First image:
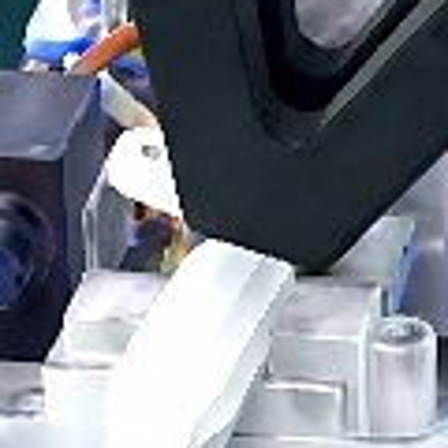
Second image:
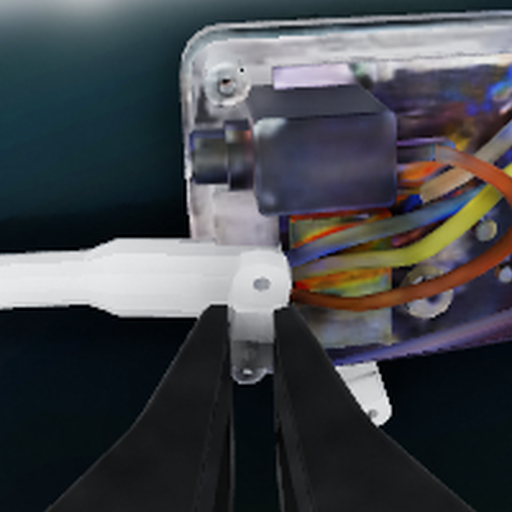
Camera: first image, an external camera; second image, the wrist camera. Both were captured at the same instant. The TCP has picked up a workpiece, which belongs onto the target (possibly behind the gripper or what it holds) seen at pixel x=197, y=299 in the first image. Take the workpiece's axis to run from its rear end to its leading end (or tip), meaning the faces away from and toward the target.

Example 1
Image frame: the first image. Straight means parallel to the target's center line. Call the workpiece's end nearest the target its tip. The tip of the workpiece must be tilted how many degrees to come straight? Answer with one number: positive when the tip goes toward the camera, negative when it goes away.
+8°

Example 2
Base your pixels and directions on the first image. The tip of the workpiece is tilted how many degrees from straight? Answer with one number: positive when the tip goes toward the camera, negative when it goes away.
-8°

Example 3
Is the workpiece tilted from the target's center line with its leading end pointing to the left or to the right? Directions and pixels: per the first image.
left

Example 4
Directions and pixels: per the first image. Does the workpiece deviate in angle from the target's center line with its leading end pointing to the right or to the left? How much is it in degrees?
left, 15 deg
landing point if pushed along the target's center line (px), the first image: (214, 254)

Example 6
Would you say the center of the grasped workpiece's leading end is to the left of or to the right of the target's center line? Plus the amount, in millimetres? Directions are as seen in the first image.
right, 1.8 mm
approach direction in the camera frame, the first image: [0.05, 0.85, 0.52]
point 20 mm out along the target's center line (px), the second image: (194, 366)
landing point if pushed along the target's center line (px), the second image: (251, 290)

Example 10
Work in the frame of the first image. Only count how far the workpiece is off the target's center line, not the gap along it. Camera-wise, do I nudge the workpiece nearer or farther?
nearer

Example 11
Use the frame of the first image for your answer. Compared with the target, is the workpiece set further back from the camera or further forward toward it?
Further back
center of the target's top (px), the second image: (191, 294)
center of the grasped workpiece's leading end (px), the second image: (255, 306)
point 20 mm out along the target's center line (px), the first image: (190, 105)
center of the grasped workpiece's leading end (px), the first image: (213, 205)

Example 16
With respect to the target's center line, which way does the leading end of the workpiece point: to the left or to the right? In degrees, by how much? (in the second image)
right, 6 deg

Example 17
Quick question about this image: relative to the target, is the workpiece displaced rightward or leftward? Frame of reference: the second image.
It's displaced rightward.
